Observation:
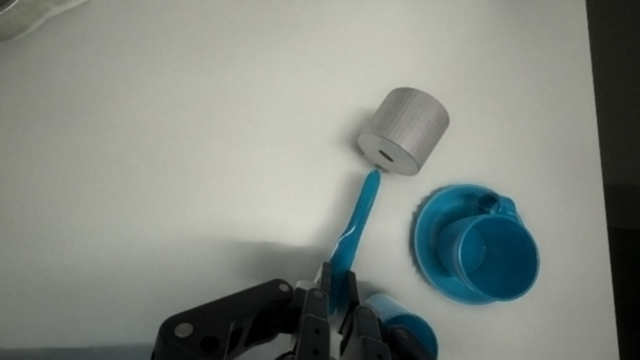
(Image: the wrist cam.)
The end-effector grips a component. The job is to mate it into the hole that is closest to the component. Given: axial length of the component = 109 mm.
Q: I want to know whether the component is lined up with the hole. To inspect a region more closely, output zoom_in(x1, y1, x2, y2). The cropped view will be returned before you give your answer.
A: zoom_in(330, 150, 430, 250)
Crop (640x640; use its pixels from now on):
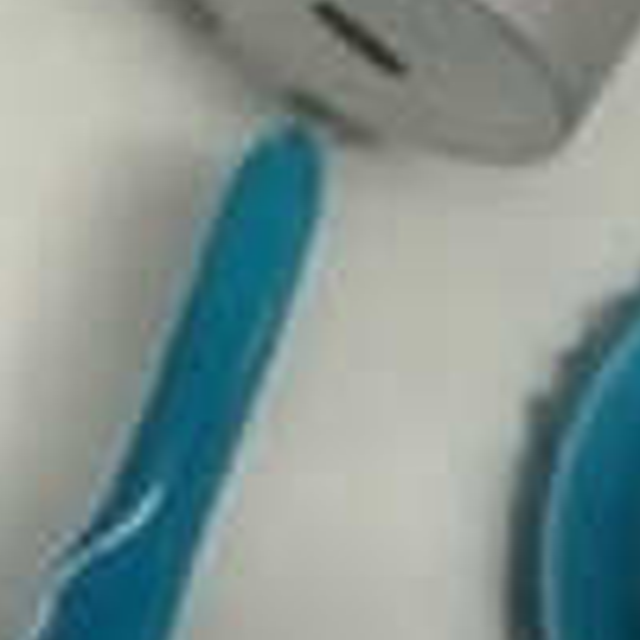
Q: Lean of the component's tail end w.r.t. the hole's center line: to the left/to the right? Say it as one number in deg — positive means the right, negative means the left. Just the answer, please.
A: 13
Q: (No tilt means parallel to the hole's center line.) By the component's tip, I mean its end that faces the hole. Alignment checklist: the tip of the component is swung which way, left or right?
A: left
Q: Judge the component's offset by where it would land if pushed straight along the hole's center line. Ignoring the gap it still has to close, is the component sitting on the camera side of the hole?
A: No
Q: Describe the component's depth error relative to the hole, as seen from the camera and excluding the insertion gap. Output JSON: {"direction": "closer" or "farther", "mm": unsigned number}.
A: {"direction": "farther", "mm": 3.7}
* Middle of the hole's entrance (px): (358, 39)
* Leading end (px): (299, 131)
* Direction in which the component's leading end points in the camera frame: [0.38, -0.91, 0.18]
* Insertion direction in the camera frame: [0.58, -0.80, 0.14]
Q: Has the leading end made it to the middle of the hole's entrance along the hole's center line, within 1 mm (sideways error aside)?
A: No
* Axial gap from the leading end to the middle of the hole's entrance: 12.2 mm
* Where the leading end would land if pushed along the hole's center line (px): (354, 50)
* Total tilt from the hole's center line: 13°
